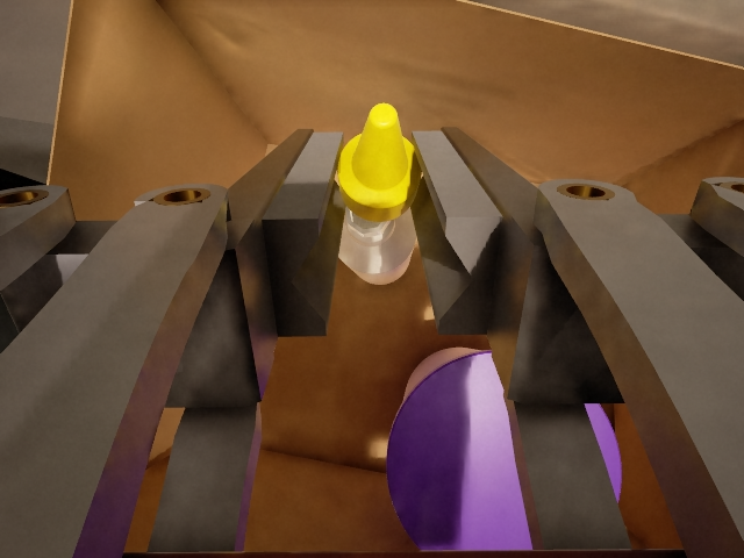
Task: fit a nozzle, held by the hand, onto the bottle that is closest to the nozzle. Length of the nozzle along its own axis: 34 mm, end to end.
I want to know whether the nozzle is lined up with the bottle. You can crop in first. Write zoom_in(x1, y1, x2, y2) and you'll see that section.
zoom_in(280, 110, 490, 320)
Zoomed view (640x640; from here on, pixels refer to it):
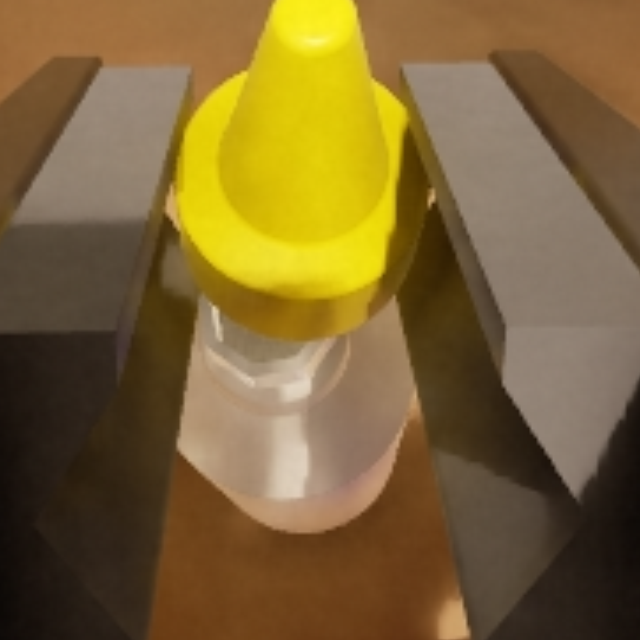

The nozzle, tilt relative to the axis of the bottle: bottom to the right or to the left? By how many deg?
Left, 4°

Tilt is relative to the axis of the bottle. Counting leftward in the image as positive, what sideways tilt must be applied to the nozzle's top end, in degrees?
4°

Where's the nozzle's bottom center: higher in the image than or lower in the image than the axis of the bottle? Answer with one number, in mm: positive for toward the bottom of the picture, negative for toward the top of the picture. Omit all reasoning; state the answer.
0.3

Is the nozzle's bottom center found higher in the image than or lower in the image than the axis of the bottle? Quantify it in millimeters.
Lower, 0.3 mm

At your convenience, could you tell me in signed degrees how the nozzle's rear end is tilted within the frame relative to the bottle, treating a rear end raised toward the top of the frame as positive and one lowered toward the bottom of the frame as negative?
+7°

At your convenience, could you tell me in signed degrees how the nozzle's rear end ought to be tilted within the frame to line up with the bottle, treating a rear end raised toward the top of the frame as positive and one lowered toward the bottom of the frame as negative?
-7°
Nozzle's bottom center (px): (298, 231)
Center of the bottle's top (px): (266, 308)
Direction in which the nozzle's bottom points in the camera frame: [-0.01, 0.19, 0.98]
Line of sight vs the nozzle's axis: 23°
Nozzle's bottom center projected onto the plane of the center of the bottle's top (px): (310, 310)
